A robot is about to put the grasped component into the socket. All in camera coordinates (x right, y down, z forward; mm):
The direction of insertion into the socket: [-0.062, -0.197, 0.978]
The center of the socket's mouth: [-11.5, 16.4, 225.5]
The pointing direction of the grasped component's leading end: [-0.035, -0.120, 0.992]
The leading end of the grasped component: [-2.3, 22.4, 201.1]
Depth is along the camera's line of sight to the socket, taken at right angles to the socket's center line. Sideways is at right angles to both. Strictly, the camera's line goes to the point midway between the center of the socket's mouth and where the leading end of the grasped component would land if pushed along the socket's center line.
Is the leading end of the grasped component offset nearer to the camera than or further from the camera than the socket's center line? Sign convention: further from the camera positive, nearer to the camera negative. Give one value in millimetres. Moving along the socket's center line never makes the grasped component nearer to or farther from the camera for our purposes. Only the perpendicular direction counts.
1.7
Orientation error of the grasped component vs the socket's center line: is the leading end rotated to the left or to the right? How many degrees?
1° right
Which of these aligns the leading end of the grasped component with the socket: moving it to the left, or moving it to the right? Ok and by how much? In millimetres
7.4 mm left
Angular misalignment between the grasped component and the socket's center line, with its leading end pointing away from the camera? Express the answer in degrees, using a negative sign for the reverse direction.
5
